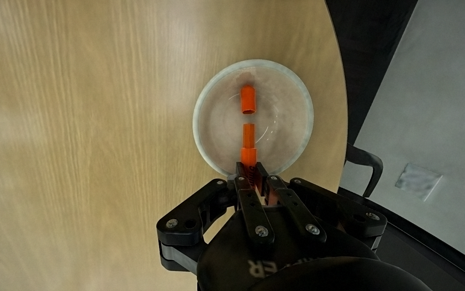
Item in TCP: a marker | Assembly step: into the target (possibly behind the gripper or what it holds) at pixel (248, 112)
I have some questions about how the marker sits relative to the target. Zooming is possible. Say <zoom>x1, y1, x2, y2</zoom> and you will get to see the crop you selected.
<zoom>190, 80, 290, 180</zoom>
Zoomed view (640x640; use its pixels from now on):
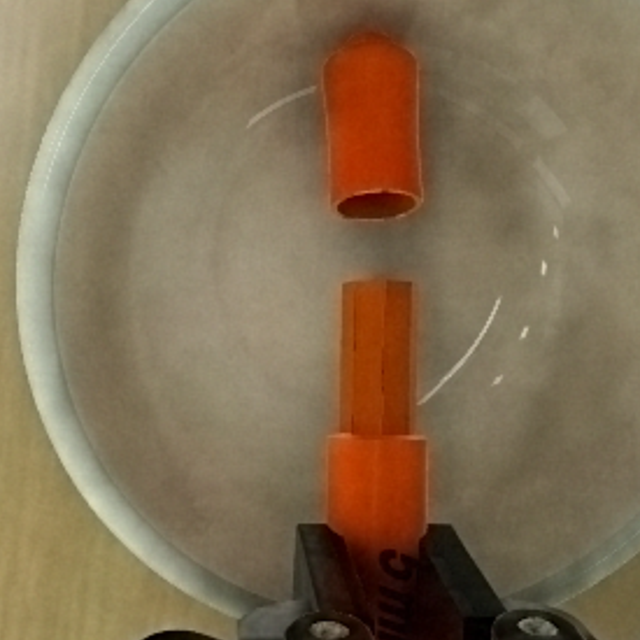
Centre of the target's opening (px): [376, 205]
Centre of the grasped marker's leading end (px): [380, 283]
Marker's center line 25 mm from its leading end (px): [377, 425]
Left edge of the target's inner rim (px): [336, 208]
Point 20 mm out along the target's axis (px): [381, 309]
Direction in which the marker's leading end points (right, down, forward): [0.01, -1.00, -0.05]
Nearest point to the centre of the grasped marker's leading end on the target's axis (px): [380, 297]
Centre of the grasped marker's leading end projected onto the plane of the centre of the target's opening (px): [375, 187]
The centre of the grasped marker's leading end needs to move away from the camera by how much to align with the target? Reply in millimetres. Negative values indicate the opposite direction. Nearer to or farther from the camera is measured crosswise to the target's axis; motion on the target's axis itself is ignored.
9.9
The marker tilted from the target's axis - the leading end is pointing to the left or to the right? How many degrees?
4° right
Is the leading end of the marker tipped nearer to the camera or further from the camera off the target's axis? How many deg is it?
9° nearer
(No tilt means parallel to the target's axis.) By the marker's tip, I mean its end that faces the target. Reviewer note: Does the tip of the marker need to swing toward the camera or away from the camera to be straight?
The tip needs to swing 9° away from the camera.
